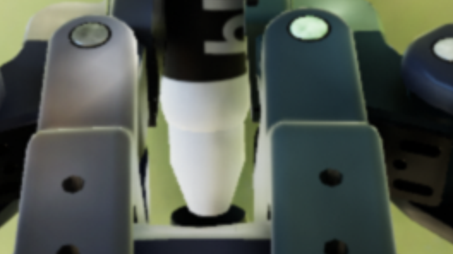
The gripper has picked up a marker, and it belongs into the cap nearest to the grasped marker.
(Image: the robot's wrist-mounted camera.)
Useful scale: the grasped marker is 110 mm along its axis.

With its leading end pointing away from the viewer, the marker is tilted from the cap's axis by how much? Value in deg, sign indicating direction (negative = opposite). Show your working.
If it were straight, the marker would be seen about 69° from end-on
It's seen about 65° from end-on
Its back end leans 69 - 65 = 4° toward the viewer, so its leading end points away from the viewer
So: 4
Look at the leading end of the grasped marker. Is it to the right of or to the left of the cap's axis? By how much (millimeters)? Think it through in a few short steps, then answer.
Leading end at (209, 207), cap at (208, 216)
Gap along the axis ≈ 1.3 mm
Pushed straight in, it lands at (209, 213)
Its miss has a component of 1.5 px to the right
Scale that way ≈ 5.07 px/mm
Offset = 1.5 / 5.07 = 0.3 mm
So: right, 0.3 mm
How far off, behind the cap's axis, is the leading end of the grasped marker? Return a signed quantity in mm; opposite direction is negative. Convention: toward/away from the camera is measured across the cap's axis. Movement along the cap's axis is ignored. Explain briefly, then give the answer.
Leading end at (209, 207), cap at (208, 216)
Gap along the axis ≈ 1.3 mm
Pushed straight in, it lands at (209, 213)
Its miss has a component of 2.9 px away from the viewer
Scale that way ≈ 1.83 px/mm
Offset = 2.9 / 1.83 = 1.6 mm
So: 1.6
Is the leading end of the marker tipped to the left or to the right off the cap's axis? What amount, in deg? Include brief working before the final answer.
Leading end at (209, 207)
30 mm back along its center line: (204, 61)
If it were straight, that would be at (201, 58)
The difference has a component of 2.3 px to the right
At about 5.3 px/mm, that's 2.3 / 5.3 = 0.4 mm
Its back end leans asin(0.4 / 30) = 1° that way, so its leading end points to the left
So: left, 1°
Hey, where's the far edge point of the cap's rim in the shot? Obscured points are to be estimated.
(207, 203)
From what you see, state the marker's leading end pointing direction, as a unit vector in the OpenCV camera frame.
[0.06, 0.95, 0.30]
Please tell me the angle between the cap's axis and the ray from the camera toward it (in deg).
69°
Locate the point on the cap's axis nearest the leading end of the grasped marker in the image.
(207, 209)
